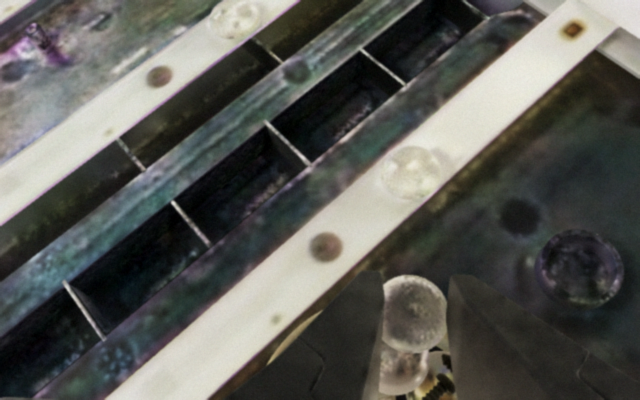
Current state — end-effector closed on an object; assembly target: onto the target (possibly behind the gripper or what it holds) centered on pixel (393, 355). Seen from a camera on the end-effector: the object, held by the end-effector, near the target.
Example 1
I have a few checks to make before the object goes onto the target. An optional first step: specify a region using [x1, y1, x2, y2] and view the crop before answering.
[300, 170, 530, 400]
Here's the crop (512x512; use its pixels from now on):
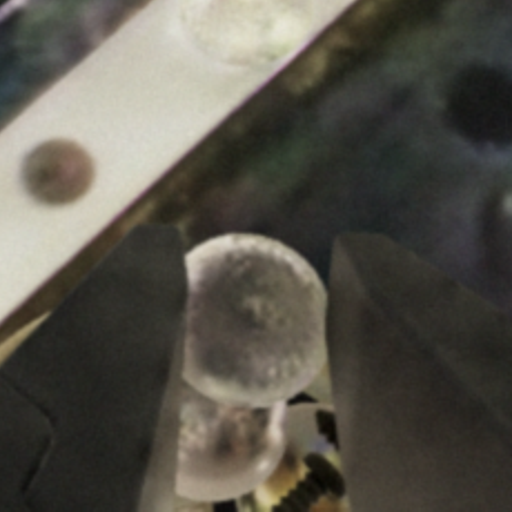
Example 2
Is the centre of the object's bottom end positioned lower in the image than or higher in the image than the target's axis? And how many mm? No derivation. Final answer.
Higher, 6.8 mm
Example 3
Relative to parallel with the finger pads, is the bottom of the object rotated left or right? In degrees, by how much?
Left, 1 degree
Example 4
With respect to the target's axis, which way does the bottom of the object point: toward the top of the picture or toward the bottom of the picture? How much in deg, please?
Up, 4 degrees
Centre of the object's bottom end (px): [244, 320]
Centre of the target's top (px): [208, 412]
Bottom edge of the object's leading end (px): [249, 409]
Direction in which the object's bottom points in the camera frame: [0.02, 0.36, 0.93]
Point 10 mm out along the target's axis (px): [211, 394]
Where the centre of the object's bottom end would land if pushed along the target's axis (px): [239, 340]
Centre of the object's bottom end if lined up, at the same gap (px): [211, 397]
